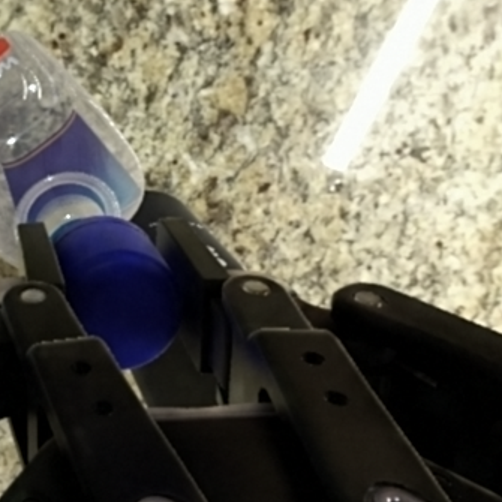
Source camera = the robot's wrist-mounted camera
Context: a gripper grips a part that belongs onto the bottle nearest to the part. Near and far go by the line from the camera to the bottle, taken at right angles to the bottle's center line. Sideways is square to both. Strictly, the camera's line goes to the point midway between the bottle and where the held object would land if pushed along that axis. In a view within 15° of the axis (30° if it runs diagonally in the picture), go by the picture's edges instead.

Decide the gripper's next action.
Swing the part's back end 5.9° away from the viewer, pivoting on its leading end. Shift the part 2 mm to the left. Then slide it straight on.
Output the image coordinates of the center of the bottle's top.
[82, 253]
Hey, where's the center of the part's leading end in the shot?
[99, 270]
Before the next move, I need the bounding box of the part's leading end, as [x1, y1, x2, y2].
[40, 215, 157, 324]
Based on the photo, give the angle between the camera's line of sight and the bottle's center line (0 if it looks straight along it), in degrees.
31.8°
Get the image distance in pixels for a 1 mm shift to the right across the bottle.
3.6
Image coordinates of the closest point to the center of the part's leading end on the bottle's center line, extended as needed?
[93, 275]
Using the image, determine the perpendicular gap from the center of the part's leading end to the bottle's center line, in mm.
2 mm
